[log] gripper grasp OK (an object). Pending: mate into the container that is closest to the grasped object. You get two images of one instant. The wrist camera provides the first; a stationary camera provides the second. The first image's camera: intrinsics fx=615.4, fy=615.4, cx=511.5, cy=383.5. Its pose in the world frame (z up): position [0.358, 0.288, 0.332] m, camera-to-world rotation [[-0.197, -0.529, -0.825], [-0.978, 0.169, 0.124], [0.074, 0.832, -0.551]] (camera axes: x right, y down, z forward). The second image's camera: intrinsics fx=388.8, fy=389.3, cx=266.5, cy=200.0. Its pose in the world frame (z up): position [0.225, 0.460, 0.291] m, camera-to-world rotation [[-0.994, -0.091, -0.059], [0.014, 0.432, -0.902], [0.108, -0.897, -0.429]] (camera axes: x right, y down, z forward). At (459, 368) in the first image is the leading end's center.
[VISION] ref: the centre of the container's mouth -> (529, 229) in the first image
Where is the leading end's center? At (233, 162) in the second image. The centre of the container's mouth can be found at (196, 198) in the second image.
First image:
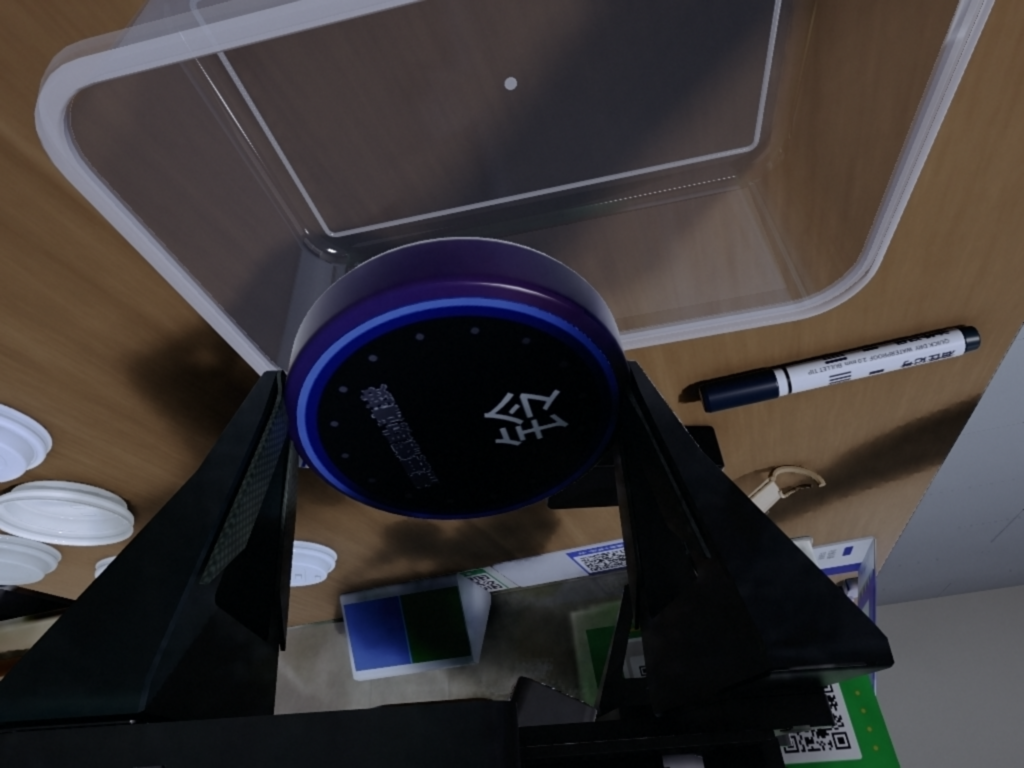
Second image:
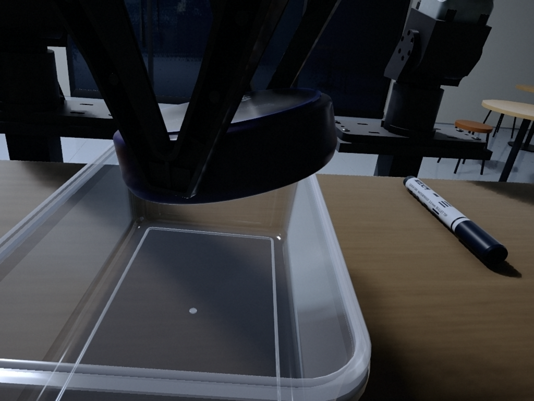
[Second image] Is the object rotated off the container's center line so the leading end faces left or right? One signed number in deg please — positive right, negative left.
14.4

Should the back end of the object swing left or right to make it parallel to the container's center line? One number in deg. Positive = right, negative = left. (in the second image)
14.4

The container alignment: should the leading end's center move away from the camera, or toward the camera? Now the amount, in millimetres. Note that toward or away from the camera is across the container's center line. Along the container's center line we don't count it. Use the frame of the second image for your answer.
away, 26 mm

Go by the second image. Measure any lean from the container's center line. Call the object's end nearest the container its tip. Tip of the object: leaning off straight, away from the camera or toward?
Toward

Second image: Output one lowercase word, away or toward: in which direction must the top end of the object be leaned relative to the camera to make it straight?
toward
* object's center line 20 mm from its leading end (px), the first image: (461, 422)
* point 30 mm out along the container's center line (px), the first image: (541, 318)
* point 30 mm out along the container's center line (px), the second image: (199, 135)
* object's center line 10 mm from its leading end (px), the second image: (228, 137)
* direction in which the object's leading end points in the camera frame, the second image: [0.15, 0.92, 0.37]
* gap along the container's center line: 28 mm
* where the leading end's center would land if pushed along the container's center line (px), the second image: (228, 227)
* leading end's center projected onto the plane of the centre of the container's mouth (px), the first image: (456, 288)
